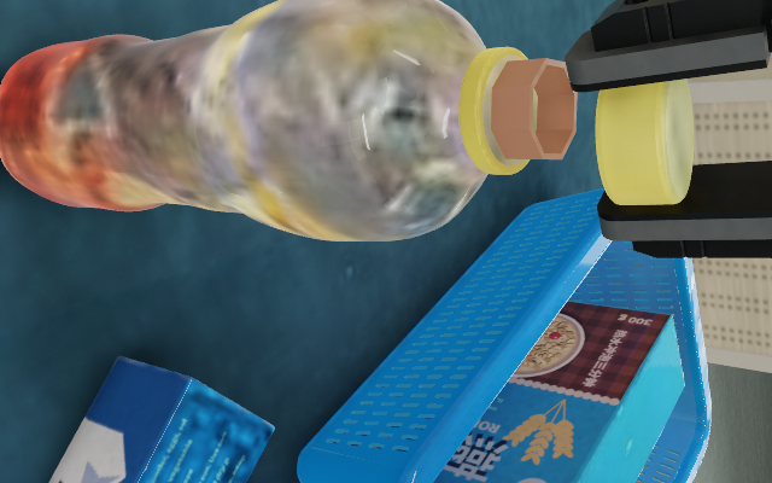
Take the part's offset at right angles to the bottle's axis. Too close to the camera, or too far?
Too close.
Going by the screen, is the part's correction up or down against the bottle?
The correction is up on the screen.
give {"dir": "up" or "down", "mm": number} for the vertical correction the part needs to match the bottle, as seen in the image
{"dir": "up", "mm": 6}
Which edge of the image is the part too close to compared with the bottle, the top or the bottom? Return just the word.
bottom
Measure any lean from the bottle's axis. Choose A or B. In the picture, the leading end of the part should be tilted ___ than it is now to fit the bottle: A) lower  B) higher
B
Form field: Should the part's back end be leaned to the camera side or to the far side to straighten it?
The back end should be leaned 8° to the camera side.
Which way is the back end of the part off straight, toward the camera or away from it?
Away from the camera, by 8°.
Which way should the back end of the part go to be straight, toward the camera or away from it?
Toward the camera, by 8°.
